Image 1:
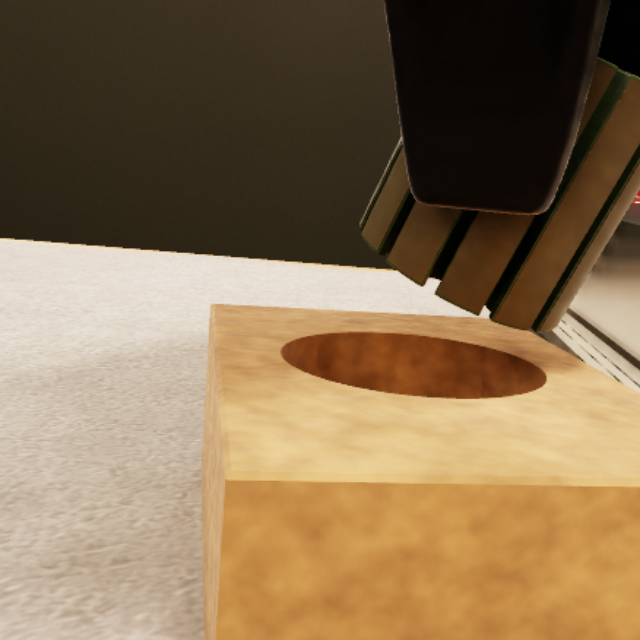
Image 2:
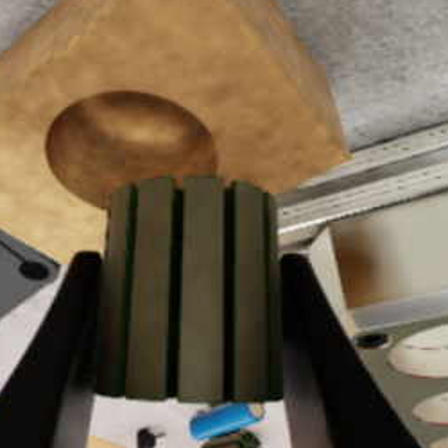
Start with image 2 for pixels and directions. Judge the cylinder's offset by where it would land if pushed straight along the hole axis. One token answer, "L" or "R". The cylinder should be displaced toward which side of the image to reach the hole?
L
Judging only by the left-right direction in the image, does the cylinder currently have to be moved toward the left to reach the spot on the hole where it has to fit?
Yes
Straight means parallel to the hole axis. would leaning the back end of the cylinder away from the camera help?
no
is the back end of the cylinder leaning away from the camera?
yes
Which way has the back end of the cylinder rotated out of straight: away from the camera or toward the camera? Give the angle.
Away from the camera, 23°
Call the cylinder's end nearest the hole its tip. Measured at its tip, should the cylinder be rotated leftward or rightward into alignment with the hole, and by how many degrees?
Rightward, 2°
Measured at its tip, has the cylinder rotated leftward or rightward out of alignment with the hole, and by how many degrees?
Leftward, 2°
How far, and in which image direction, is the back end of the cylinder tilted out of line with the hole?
2° to the right
